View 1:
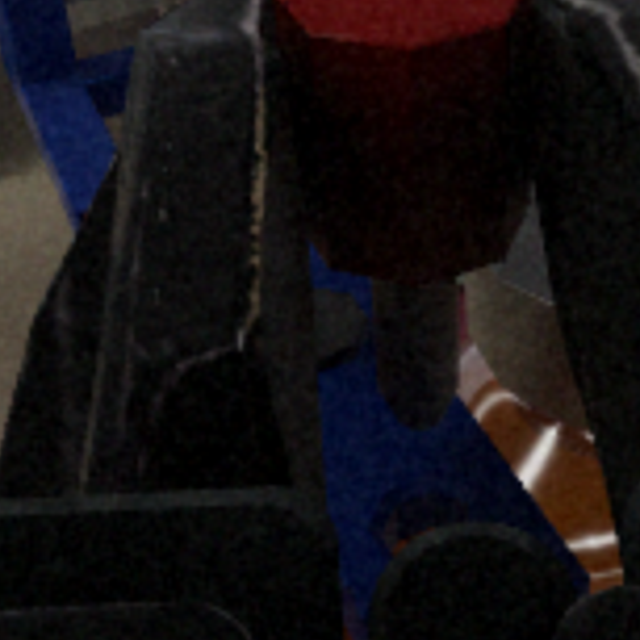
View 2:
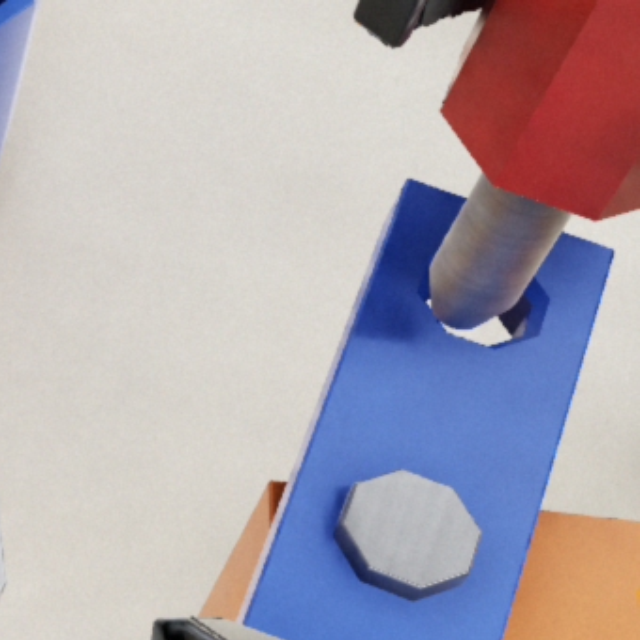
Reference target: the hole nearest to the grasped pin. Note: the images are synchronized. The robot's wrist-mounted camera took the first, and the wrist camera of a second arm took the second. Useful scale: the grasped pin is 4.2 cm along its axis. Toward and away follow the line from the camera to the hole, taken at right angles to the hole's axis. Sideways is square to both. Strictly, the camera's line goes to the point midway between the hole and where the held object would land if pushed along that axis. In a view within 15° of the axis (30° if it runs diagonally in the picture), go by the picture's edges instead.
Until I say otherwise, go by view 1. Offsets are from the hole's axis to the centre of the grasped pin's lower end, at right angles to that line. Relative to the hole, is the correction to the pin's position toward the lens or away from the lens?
Toward the lens

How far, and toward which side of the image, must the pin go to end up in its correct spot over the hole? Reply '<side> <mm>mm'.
right 1mm

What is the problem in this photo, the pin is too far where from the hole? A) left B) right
A

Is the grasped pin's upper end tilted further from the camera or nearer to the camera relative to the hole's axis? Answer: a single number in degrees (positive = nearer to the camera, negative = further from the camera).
+0.5

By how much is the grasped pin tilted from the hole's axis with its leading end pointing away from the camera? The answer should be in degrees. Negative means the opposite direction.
+0.5

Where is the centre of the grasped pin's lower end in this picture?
[419, 414]

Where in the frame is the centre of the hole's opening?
[434, 525]

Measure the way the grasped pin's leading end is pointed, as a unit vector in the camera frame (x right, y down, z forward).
[0.06, 0.86, 0.50]

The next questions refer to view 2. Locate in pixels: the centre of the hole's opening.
[483, 295]

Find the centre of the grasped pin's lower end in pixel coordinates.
[456, 310]

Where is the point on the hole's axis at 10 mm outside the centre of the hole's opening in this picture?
[530, 217]

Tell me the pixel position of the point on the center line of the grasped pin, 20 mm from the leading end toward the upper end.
[560, 137]

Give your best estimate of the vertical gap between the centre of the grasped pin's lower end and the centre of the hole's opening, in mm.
5

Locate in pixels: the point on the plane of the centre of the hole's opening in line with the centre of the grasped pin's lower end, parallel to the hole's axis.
[433, 349]

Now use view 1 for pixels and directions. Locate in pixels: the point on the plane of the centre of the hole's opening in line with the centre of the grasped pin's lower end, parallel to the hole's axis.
[421, 457]

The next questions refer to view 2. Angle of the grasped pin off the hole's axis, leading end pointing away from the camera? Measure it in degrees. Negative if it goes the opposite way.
-0.6

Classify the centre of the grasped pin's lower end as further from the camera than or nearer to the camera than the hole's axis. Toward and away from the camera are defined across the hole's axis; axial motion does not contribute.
nearer
